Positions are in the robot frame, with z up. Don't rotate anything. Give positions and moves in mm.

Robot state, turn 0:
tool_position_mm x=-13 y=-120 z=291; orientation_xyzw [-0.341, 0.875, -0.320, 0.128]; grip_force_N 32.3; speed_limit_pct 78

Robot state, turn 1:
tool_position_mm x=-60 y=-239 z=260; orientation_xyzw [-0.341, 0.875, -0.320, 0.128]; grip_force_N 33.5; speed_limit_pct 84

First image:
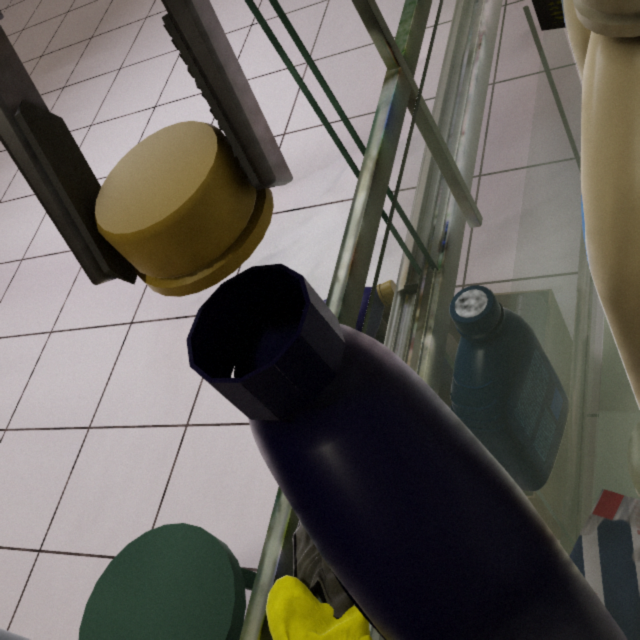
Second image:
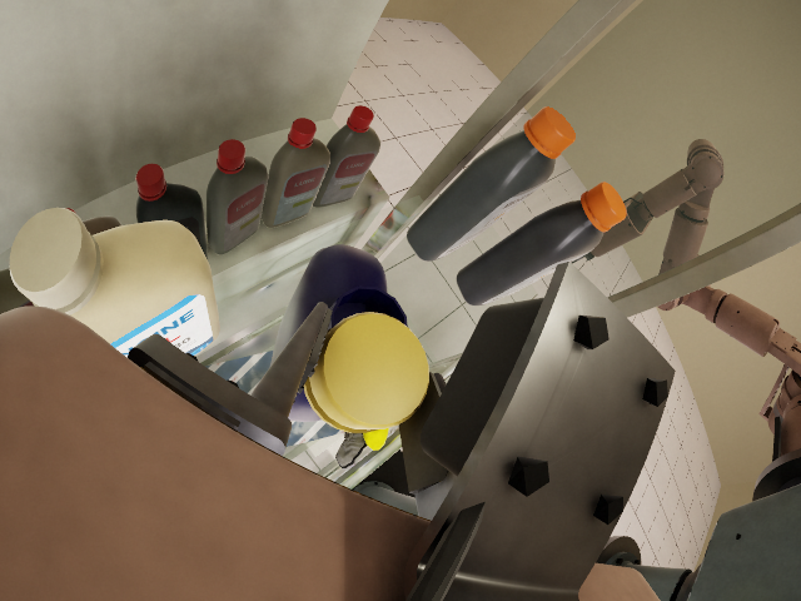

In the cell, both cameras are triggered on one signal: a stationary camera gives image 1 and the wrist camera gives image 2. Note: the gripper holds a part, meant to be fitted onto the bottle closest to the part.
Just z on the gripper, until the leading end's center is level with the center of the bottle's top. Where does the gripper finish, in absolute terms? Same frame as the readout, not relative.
x=-60 y=-239 z=249
